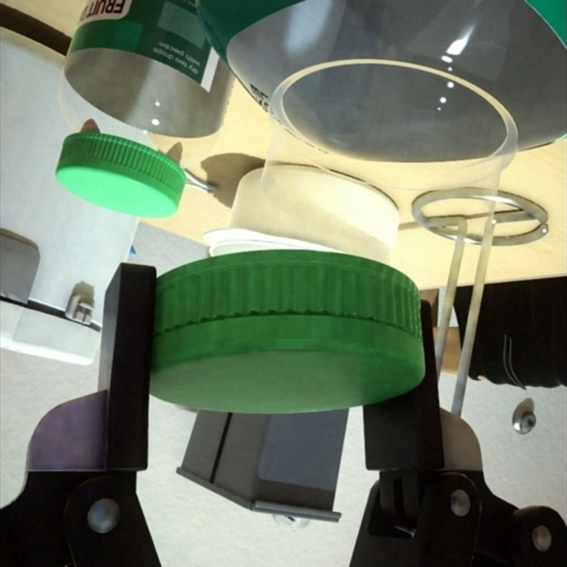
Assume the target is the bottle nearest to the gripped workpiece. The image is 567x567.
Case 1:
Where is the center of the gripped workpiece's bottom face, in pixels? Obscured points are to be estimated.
(280, 308)

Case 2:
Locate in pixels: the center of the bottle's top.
(386, 141)

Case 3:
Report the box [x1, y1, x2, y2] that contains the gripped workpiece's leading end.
[139, 248, 419, 347]

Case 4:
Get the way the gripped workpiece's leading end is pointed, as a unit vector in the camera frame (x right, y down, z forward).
[-0.02, -0.92, 0.38]

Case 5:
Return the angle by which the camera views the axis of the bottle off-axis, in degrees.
63

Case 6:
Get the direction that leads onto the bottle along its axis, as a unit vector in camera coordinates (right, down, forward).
[0.23, -0.95, 0.21]

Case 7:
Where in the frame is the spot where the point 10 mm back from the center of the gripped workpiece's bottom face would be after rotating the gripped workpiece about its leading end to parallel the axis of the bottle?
(269, 353)

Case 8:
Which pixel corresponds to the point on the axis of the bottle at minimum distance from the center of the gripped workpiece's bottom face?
(348, 323)

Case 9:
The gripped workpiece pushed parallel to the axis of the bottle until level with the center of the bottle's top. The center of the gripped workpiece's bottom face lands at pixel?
(322, 128)

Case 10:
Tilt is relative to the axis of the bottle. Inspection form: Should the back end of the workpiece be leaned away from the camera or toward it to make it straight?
The back end should be leaned 10° away from the camera.

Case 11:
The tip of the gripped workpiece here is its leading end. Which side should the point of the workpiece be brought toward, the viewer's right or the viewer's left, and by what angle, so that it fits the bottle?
The viewer's right, 14°
